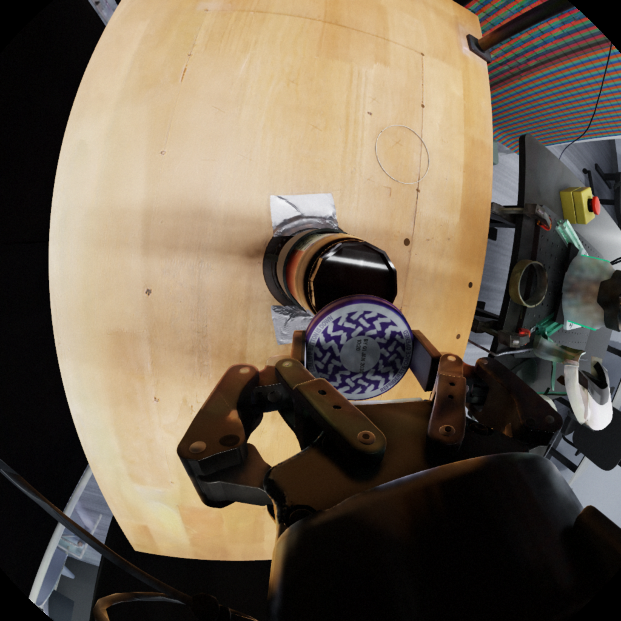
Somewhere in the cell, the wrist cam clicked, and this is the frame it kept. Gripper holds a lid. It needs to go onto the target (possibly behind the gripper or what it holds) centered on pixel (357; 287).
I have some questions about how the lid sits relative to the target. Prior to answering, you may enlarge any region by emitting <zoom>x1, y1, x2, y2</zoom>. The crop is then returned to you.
<zoom>180, 200, 440, 460</zoom>
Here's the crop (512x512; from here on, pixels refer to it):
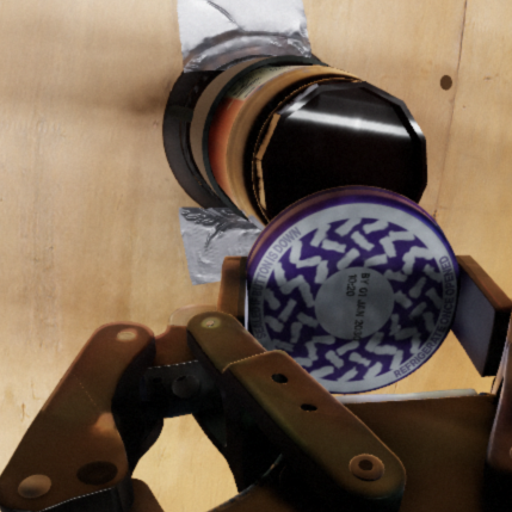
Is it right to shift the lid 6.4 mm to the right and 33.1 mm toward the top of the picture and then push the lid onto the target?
No. Swing the lid's rear end 13.4° to the right and 3.3° toward the top of the picture, pivoting on its leading end. Then make that move, and slide it straight on.
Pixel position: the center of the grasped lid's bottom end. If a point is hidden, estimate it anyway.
[350, 291]
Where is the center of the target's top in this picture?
[349, 172]
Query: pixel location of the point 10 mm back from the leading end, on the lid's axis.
[355, 306]
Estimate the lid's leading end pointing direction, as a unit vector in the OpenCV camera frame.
[0.01, -0.31, 0.95]
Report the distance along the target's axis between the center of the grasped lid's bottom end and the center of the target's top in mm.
20.5 mm
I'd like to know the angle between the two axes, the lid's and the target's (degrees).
13.8°
